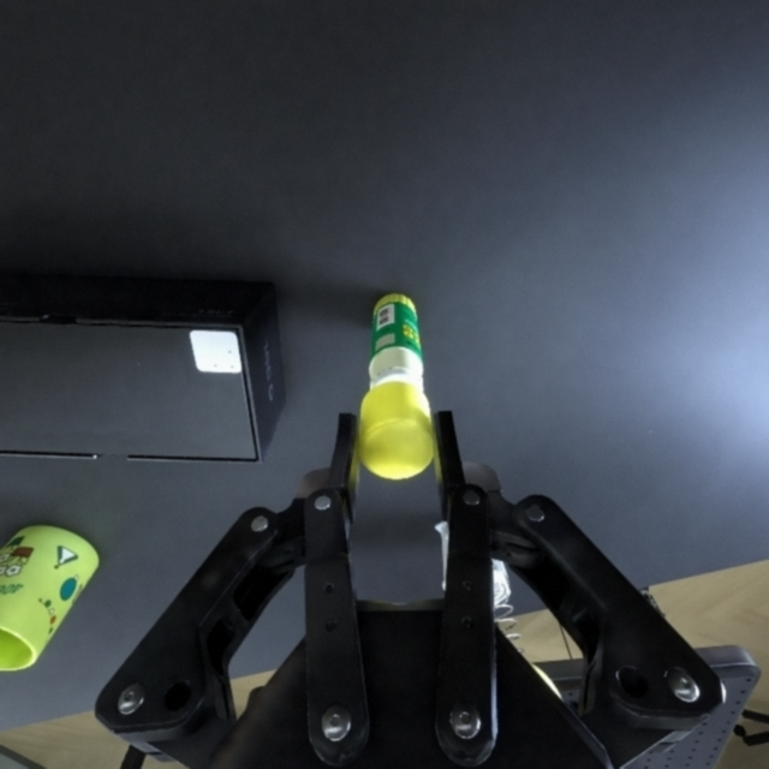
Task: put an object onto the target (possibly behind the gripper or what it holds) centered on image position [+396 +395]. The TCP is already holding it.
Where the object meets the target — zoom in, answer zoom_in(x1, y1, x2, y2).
zoom_in(340, 350, 500, 510)
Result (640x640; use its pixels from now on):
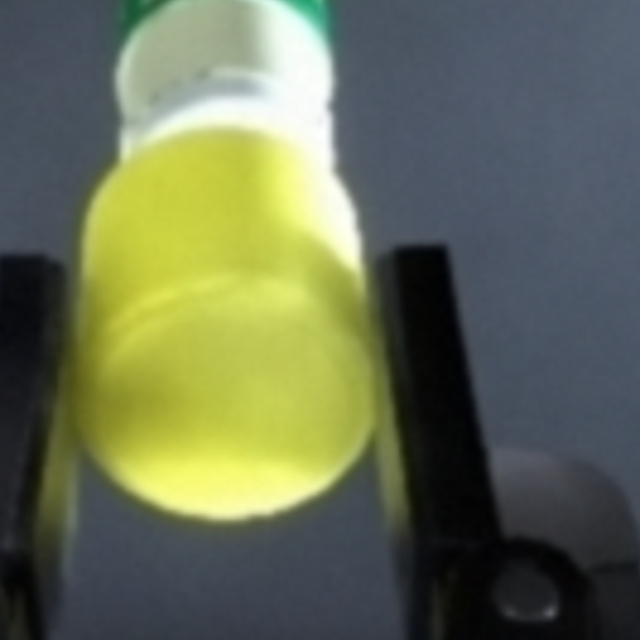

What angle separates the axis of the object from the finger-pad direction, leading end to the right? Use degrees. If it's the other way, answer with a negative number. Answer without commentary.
0

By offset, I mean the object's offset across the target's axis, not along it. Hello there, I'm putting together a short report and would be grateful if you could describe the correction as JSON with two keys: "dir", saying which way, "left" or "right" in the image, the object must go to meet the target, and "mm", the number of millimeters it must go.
{"dir": "right", "mm": 1.0}

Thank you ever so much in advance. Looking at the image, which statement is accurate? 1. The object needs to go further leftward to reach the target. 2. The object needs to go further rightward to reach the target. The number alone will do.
2

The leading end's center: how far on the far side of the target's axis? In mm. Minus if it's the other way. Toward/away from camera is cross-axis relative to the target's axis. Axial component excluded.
-4.4

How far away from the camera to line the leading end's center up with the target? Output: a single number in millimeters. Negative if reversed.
4.4
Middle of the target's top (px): (227,183)
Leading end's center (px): (220,243)
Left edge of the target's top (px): (126,185)
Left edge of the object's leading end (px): (84,246)
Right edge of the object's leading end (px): (356,239)
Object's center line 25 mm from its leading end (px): (225,382)
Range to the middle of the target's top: 20.8 cm
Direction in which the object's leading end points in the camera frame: [0.00, -0.51, 0.86]
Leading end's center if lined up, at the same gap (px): (229,274)
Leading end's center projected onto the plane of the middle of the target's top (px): (218,153)
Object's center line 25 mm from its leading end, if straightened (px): (223,385)
